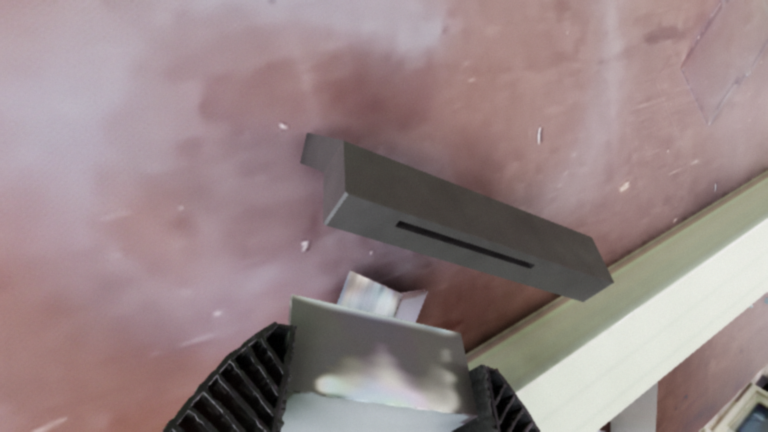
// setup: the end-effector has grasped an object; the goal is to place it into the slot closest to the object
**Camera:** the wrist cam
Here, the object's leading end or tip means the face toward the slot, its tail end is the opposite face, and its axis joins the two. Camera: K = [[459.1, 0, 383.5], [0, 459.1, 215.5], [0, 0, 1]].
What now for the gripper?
Shift the object 31.0 mm right and 6.4 mm away from the camera. Then slide it straight in.

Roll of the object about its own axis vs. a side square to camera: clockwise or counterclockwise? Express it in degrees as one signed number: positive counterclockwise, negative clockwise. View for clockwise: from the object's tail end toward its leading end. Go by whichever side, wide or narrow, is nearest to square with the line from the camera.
-32
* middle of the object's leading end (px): (382, 316)
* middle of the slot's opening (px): (470, 247)
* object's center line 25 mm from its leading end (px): (389, 401)
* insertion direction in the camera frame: [-0.08, -0.74, 0.67]
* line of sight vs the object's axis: 60 deg
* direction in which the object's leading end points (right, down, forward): [-0.08, -0.74, 0.67]
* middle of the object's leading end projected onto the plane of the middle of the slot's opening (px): (376, 251)
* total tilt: 1 deg
